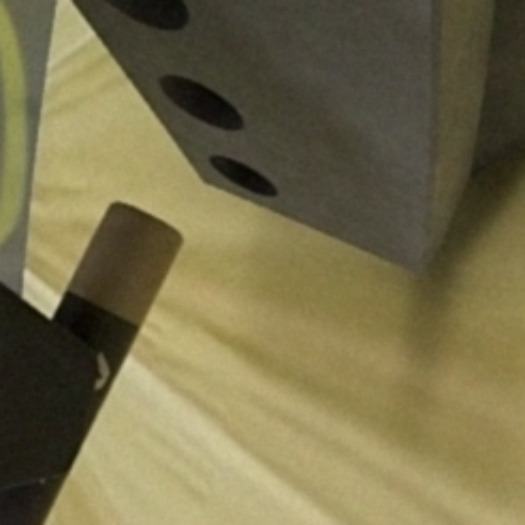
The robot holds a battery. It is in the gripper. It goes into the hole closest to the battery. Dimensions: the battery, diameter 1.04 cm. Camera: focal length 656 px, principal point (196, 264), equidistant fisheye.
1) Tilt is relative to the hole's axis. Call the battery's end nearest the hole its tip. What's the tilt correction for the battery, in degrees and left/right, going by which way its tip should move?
2° right
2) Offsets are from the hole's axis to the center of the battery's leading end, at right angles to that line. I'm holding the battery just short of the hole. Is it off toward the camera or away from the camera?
It's off away from the camera.
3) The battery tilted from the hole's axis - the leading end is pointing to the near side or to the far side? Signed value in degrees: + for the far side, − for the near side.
0
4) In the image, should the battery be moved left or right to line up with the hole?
Left
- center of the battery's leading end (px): (148, 219)
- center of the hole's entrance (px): (201, 103)
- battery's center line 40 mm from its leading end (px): (7, 506)
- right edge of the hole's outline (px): (243, 128)
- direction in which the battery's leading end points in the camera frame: [0.44, -0.89, 0.12]
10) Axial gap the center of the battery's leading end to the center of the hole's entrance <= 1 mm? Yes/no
no
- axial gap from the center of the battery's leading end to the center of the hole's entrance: 15 mm
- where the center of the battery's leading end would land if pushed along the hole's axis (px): (208, 116)
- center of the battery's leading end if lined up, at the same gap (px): (139, 209)
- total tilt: 3°
